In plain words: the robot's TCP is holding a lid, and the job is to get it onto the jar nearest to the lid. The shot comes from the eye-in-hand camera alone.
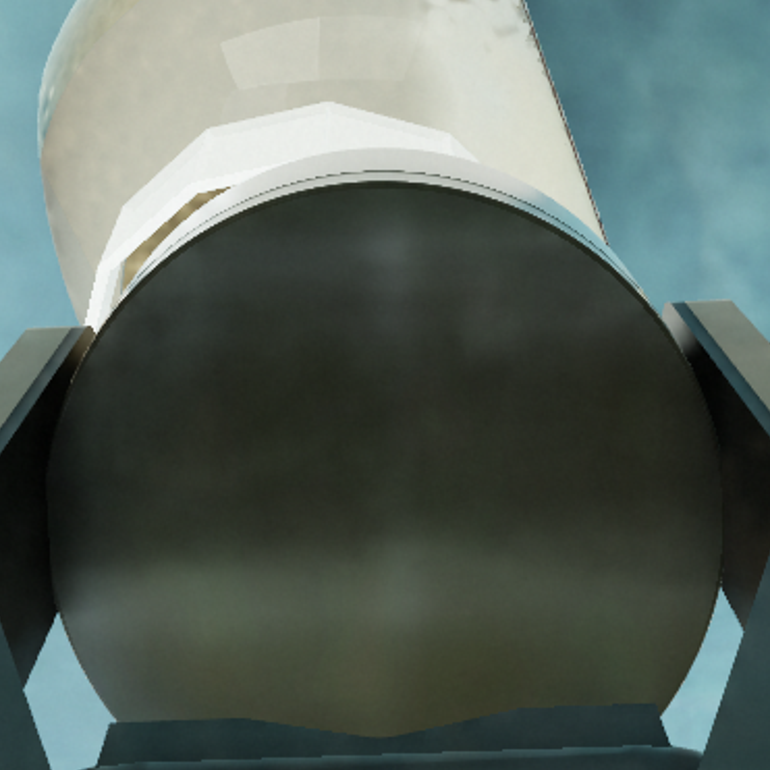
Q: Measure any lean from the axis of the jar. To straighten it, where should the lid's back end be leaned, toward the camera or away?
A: It should be leaned away from the camera.
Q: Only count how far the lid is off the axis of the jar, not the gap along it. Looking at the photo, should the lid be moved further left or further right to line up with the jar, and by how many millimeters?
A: Further left, 7 mm
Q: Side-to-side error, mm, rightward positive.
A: 7 mm
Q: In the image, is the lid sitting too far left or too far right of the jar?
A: Right
